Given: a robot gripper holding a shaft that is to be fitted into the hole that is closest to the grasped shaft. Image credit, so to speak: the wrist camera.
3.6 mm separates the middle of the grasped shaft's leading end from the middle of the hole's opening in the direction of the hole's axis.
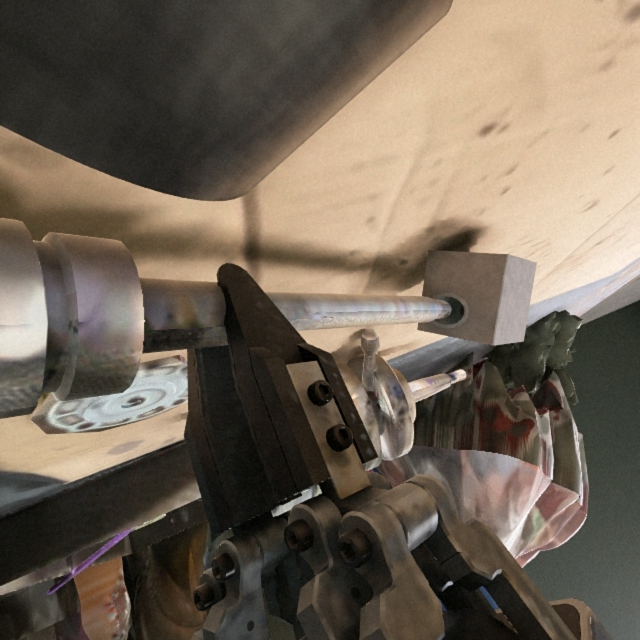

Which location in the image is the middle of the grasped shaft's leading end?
(439, 309)
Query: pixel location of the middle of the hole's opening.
(446, 310)
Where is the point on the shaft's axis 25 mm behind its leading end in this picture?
(413, 309)
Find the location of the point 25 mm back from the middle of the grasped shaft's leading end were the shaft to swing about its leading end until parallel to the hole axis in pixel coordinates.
(412, 308)
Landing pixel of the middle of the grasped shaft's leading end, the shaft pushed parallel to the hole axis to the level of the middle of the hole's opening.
(442, 309)
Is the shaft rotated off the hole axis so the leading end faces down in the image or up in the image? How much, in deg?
1° up
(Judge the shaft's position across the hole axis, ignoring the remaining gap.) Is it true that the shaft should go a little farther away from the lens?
No
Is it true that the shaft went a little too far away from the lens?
Yes
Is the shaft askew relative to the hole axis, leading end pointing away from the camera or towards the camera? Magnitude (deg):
1° away
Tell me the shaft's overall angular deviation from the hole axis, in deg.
2
